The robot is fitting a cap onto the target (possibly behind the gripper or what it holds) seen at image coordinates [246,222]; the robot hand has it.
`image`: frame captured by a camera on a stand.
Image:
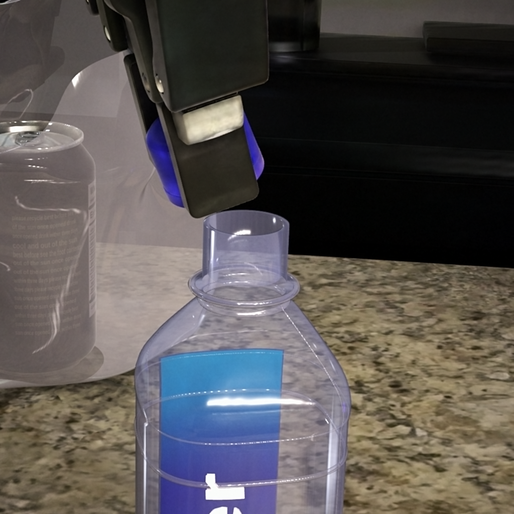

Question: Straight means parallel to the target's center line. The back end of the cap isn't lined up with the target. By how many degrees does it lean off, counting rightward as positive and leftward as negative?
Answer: -21°
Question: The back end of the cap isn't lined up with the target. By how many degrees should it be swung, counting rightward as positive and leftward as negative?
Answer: +21°
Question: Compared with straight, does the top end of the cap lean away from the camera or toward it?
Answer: toward
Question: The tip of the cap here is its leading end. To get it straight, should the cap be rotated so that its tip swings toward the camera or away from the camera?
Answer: Toward the camera
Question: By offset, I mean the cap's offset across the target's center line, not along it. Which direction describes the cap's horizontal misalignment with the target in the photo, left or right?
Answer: Left
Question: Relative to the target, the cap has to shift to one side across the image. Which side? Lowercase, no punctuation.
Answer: right
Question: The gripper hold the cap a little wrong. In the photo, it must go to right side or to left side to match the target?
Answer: Right side
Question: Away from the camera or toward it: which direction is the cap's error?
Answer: Away from the camera.
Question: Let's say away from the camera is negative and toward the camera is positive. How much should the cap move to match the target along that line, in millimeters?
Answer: +13.6 mm
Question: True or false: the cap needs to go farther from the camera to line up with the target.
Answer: False
